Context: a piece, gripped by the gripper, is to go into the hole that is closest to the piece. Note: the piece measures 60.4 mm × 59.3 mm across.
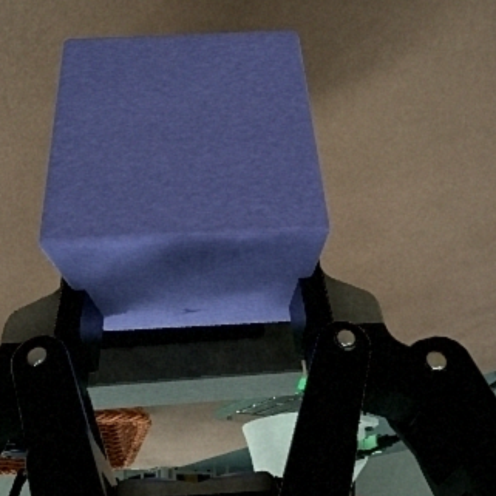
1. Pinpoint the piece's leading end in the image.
[196, 241]

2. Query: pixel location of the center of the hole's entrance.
[175, 266]

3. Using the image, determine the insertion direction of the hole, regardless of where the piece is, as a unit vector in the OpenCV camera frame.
[0.02, 0.53, 0.85]

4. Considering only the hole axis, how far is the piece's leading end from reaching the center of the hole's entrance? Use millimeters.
20.7 mm

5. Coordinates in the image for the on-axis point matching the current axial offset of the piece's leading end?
[168, 237]

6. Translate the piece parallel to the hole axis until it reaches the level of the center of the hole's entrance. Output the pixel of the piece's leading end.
[200, 270]

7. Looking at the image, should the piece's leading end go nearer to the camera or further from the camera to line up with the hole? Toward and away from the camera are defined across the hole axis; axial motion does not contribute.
further

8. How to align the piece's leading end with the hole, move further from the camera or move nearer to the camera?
further

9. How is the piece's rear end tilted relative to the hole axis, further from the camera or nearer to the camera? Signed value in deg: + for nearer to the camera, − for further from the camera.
6

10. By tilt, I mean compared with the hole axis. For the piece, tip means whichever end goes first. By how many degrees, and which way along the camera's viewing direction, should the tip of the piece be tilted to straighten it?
6° toward the camera
